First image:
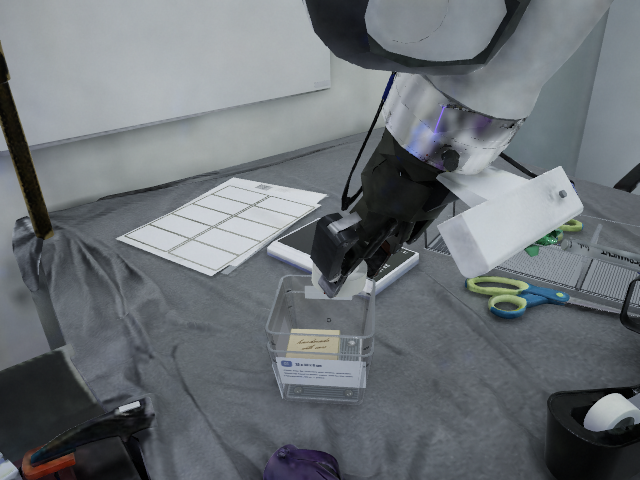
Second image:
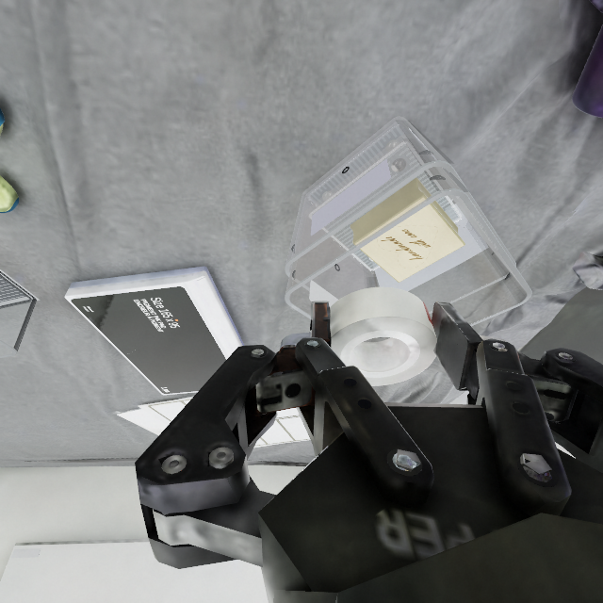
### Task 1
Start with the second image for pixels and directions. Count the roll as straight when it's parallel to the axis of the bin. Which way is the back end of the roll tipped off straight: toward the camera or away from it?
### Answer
The back end is tipped toward the camera.
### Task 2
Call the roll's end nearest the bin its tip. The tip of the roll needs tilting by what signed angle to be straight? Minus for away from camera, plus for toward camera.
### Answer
+6°
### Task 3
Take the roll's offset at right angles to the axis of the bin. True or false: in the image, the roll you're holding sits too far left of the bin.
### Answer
True
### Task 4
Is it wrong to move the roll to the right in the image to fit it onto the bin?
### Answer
No
